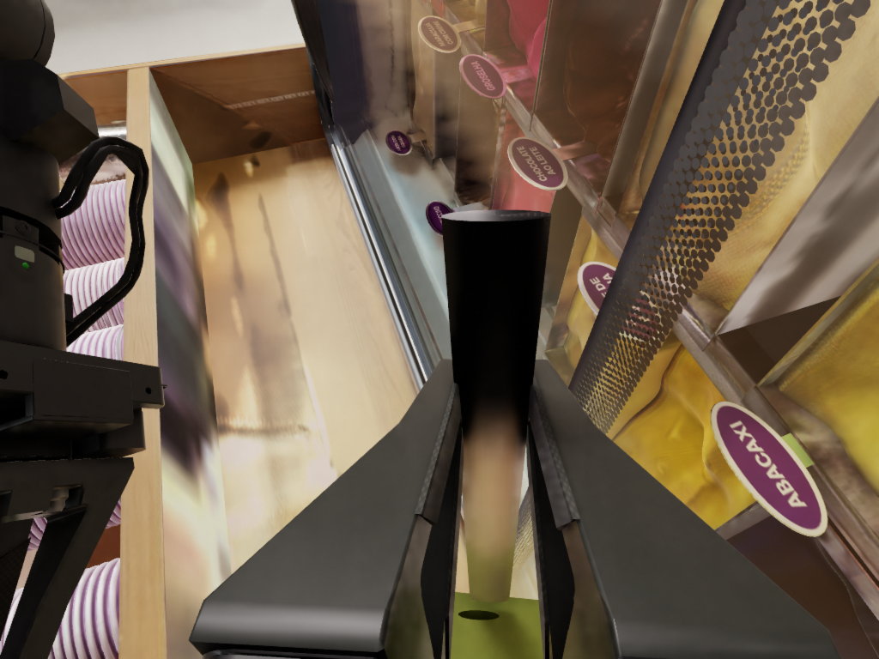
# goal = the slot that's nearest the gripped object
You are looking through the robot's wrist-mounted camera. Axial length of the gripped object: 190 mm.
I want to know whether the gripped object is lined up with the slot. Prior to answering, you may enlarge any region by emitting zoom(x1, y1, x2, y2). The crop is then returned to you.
zoom(410, 509, 560, 659)
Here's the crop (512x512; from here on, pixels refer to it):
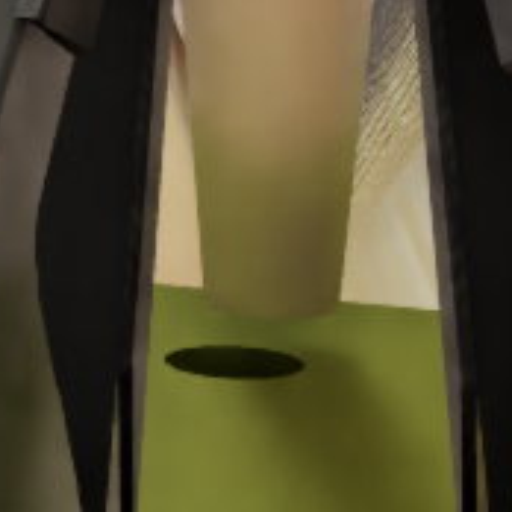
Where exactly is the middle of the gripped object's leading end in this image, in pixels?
(271, 305)
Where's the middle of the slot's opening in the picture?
(234, 362)
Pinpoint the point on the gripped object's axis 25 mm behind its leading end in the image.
(272, 237)
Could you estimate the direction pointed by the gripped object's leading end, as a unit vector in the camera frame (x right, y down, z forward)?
[0.07, 0.68, 0.73]
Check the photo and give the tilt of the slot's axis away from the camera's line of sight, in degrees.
19 degrees
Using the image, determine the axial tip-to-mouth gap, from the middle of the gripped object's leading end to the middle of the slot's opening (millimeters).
6.8 mm
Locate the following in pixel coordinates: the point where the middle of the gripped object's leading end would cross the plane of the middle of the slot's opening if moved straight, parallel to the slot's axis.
(271, 326)
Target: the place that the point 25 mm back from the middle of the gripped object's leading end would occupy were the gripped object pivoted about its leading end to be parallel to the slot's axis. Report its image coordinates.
(271, 218)
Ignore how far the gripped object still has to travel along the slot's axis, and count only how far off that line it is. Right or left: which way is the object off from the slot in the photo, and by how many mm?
Right, 4.6 mm
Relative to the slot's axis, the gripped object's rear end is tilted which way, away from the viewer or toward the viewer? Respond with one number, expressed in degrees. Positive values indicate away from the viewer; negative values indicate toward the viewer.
-5
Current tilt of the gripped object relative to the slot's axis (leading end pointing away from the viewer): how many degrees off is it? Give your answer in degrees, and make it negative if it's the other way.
5
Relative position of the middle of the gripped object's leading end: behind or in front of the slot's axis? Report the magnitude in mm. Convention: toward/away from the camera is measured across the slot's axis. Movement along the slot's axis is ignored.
Behind, 4.3 mm
